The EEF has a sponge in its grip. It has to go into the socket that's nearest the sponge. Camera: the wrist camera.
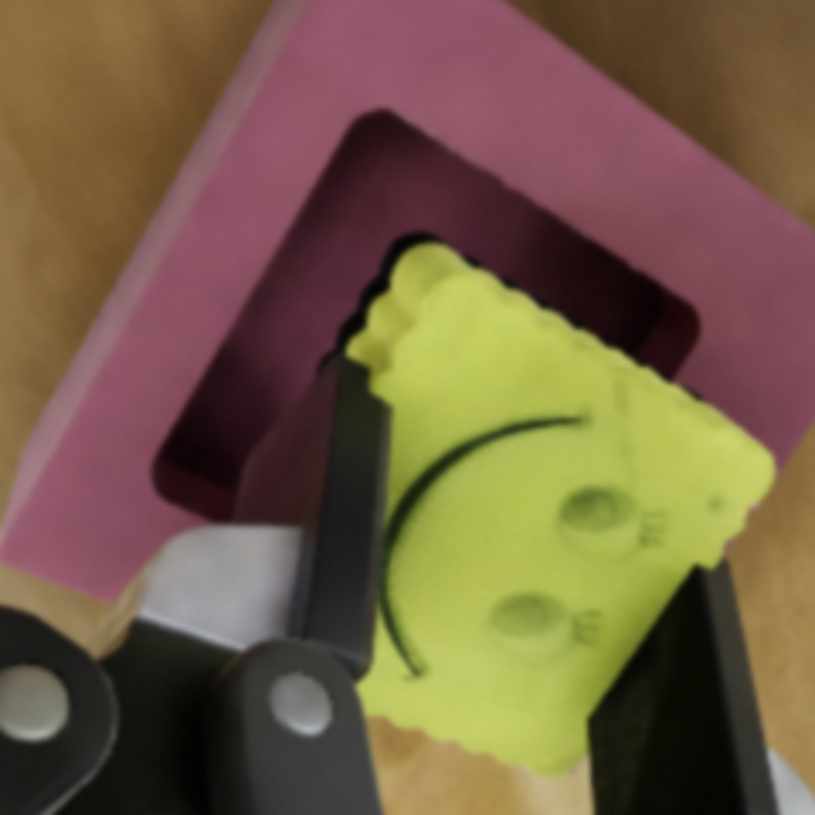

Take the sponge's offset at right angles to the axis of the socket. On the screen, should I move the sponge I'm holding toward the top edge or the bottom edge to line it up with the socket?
top
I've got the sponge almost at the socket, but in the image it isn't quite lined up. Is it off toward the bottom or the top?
bottom
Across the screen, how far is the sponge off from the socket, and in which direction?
2.0 mm to the right
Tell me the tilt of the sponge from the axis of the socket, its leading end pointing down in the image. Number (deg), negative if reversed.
-0.5
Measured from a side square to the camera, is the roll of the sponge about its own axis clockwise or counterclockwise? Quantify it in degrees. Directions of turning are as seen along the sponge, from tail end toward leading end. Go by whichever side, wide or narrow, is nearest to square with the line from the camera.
counterclockwise, 28.9°
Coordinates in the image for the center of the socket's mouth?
(441, 398)
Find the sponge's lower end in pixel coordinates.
(467, 479)
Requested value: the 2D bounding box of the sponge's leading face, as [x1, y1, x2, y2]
[194, 216, 712, 692]
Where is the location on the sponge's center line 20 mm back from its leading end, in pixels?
(510, 550)
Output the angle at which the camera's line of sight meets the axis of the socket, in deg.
23.9°
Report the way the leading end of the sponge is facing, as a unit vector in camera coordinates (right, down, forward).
[-0.32, -0.36, 0.88]
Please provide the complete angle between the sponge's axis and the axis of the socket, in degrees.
0.6°
